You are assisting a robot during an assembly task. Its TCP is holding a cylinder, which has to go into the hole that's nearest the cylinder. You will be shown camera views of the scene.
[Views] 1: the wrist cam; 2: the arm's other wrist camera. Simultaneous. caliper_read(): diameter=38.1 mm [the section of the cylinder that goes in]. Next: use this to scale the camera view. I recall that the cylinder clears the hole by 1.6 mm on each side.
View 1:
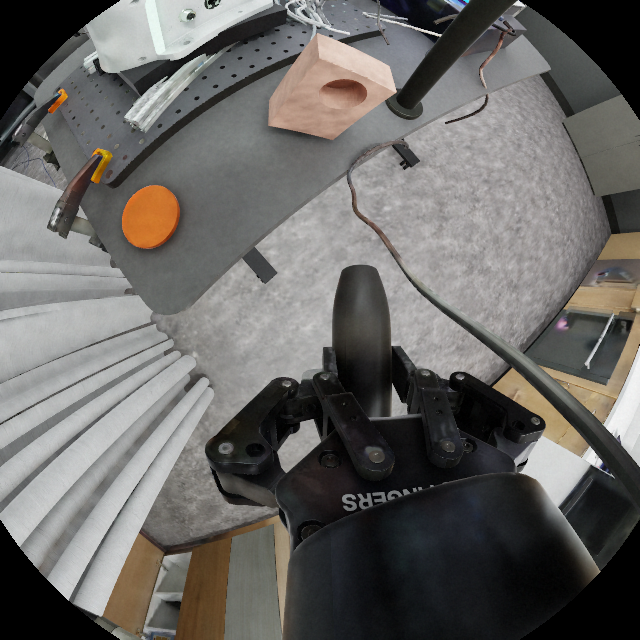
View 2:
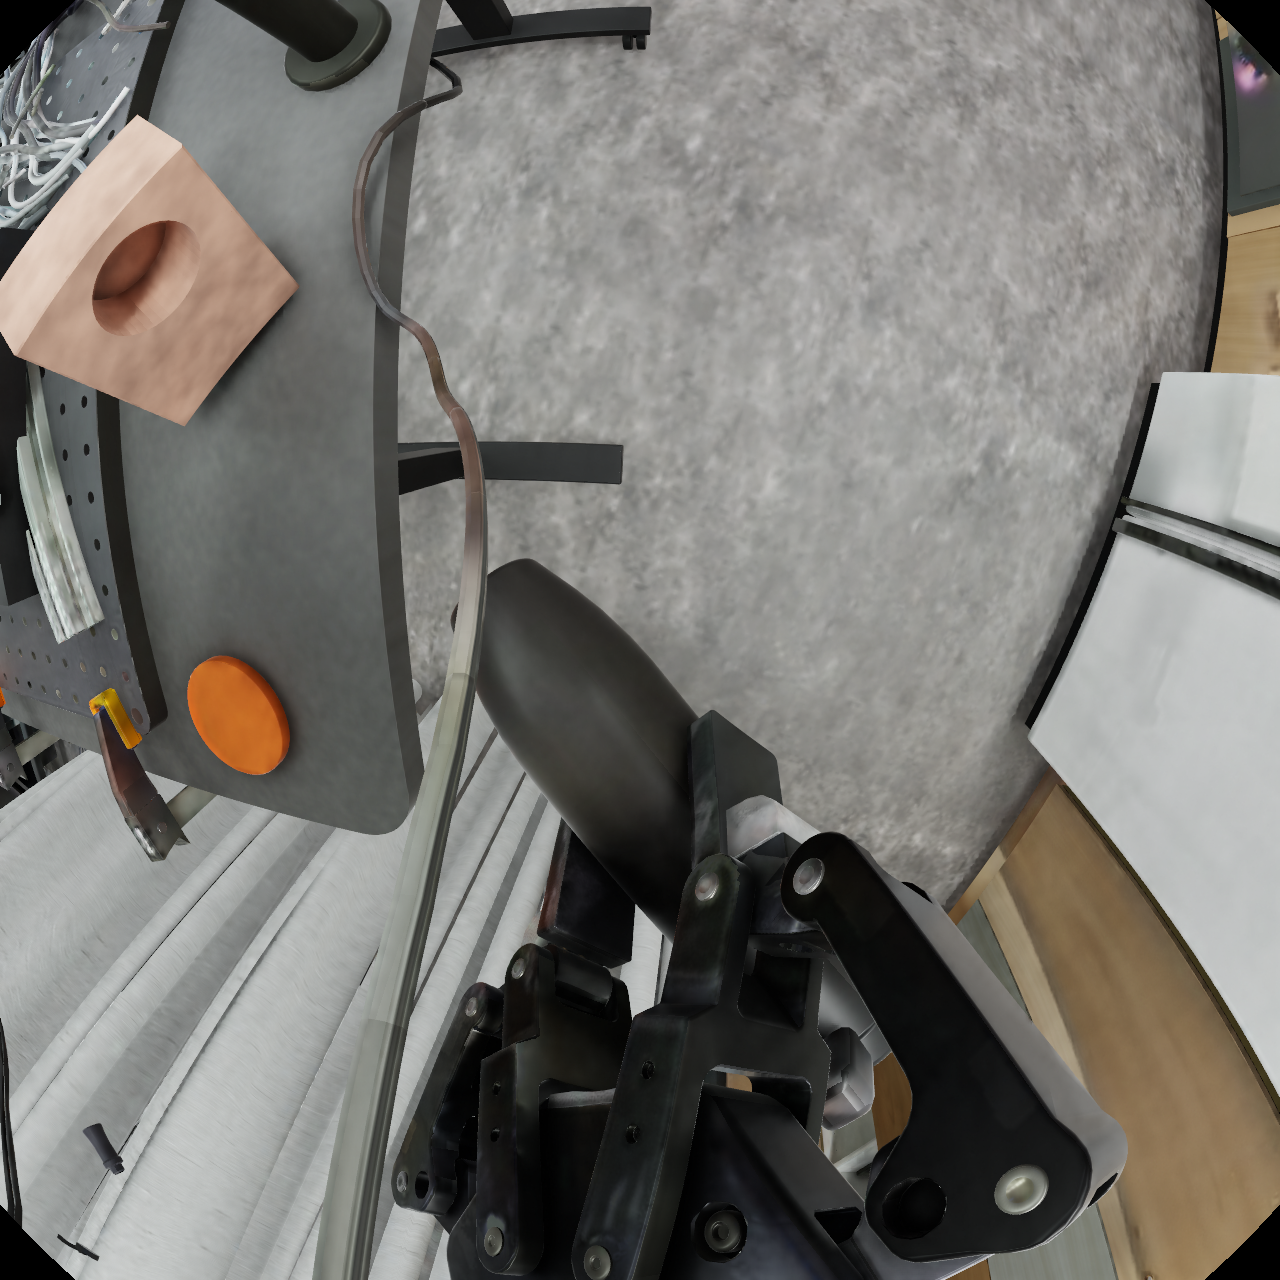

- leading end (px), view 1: (359, 269)
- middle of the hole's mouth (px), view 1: (342, 94)
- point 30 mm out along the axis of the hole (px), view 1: (345, 120)
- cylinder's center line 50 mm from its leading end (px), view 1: (361, 342)
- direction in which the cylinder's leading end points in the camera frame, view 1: [0.01, -0.99, 0.17]
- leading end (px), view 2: (490, 588)
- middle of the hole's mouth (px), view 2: (147, 279)
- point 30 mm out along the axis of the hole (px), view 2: (189, 321)
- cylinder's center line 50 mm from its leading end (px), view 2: (620, 757)
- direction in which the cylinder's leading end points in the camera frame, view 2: [-0.62, -0.78, 0.06]
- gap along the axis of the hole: 153.0 mm
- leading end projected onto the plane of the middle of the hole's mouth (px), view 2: (153, 276)
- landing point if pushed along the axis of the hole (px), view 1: (343, 96)
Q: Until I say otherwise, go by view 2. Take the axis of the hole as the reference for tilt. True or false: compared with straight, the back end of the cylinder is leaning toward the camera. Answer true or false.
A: true
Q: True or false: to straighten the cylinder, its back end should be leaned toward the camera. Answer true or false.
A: false
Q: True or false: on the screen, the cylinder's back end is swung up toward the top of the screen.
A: False
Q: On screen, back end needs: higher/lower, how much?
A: Higher, 12°
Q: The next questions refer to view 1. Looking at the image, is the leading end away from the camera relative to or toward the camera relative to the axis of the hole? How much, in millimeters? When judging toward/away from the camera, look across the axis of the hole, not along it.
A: away, 1.8 mm
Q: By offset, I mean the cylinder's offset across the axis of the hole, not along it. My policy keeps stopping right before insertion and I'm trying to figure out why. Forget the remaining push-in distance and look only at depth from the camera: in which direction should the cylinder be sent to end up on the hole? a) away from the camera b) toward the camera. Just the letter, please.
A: b
